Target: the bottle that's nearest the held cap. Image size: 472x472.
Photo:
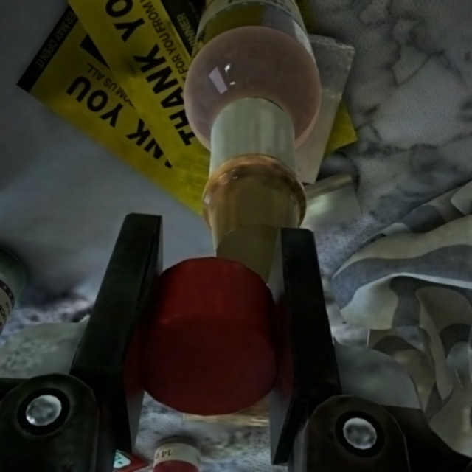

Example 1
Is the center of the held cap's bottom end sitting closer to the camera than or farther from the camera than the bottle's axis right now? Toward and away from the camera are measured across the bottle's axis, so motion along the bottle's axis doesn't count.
closer
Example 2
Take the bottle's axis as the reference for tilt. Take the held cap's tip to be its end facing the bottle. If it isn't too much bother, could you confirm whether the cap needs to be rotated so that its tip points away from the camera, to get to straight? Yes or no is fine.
No
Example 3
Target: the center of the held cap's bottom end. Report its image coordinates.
(210, 308)
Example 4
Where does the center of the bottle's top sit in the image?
(255, 256)
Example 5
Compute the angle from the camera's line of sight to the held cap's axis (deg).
42
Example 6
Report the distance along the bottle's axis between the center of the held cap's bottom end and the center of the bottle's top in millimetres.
22.1 mm
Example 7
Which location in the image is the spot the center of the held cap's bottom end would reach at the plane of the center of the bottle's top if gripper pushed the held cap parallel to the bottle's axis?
(215, 234)
